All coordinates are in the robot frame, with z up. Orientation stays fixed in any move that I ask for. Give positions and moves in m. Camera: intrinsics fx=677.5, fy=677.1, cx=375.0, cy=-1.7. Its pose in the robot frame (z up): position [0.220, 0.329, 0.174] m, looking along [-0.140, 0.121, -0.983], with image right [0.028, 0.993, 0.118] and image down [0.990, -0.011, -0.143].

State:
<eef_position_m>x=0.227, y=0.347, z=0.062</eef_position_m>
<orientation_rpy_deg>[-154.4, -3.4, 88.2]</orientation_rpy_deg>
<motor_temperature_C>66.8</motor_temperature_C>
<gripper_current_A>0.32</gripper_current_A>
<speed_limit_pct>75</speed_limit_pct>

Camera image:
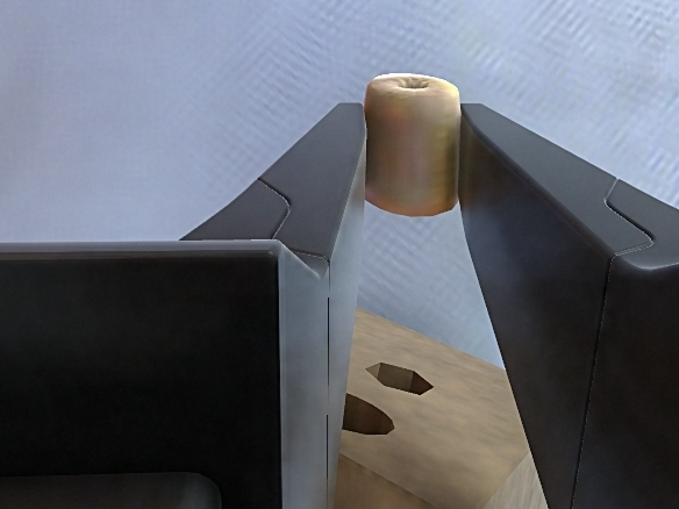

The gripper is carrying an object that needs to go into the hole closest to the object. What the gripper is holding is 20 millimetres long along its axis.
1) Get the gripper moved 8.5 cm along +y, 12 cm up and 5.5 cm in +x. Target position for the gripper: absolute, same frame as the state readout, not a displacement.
x=0.282, y=0.432, z=0.182
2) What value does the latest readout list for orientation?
[-154.4, -3.4, 88.2]
